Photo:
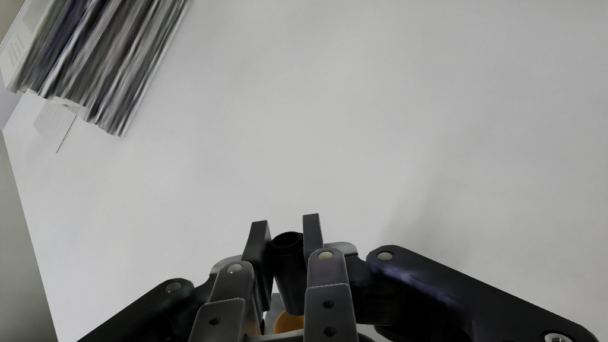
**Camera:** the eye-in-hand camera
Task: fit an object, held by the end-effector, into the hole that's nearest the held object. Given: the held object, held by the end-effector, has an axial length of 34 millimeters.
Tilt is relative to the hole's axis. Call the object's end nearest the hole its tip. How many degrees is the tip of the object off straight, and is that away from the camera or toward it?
11°, toward the camera

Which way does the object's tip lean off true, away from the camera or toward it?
Toward

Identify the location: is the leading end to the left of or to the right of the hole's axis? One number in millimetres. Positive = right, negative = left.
5

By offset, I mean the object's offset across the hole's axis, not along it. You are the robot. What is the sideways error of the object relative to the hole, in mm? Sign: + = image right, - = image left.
+5 mm
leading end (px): [301, 303]
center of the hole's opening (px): [297, 325]
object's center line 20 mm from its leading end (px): [292, 266]
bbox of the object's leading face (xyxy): [284, 291, 319, 316]
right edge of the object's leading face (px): [319, 298]
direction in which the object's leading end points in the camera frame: [0.19, 0.94, 0.30]
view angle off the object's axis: 53 degrees

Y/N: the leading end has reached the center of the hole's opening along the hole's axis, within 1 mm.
no
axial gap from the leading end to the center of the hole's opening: 14 mm
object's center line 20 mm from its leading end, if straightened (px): [293, 271]
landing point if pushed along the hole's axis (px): [307, 323]
